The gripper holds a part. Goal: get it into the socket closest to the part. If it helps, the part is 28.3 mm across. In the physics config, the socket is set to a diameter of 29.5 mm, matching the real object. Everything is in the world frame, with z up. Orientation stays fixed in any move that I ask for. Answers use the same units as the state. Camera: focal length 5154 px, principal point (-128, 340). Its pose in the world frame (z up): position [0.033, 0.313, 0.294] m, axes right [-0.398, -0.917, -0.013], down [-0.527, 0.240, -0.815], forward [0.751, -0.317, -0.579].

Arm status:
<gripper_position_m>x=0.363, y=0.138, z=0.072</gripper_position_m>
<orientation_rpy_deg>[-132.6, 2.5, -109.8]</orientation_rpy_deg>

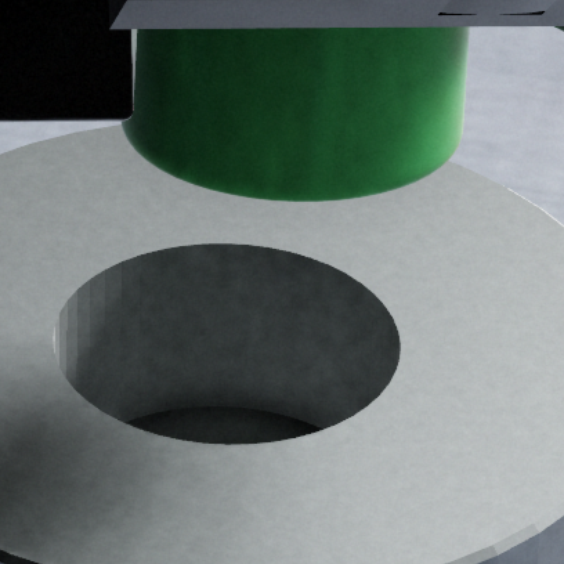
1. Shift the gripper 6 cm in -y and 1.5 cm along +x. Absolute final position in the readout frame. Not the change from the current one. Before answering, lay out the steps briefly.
Now at x=0.363, y=0.138, z=0.072
Move by x=0.015, y=-0.060, z=0.000
x: 0.363 + 0.015 = 0.378
y: 0.138 - 0.060 = 0.078
z: 0.072 + 0.000 = 0.072
=> x=0.378, y=0.078, z=0.072

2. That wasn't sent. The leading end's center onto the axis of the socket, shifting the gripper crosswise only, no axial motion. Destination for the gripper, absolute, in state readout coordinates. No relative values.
x=0.364, y=0.143, z=0.072
